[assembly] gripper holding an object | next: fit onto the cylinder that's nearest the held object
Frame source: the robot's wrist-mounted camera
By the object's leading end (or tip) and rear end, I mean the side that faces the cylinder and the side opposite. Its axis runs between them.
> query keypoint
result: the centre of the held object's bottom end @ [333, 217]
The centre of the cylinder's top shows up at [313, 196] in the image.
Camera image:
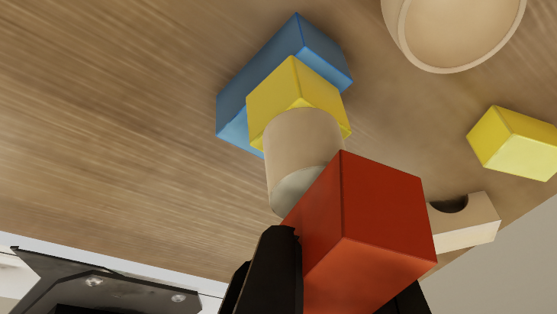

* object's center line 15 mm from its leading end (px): [334, 257]
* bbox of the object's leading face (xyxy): [257, 147, 422, 267]
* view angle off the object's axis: 55.2°
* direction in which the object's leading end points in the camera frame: [-0.07, -0.68, 0.73]
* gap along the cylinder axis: 6 mm
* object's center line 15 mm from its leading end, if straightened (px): [342, 256]
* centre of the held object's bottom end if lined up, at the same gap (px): [316, 212]
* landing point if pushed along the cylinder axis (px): [330, 202]
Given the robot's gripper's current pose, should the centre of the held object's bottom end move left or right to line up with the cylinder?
left
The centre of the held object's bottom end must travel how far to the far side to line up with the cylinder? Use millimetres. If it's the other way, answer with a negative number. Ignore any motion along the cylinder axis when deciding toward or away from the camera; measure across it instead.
-5
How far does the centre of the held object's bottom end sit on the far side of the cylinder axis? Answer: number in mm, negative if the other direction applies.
5
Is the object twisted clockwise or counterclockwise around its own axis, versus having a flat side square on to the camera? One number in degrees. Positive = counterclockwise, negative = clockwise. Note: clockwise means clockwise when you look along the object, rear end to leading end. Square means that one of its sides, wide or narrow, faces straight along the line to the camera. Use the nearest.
-29.3
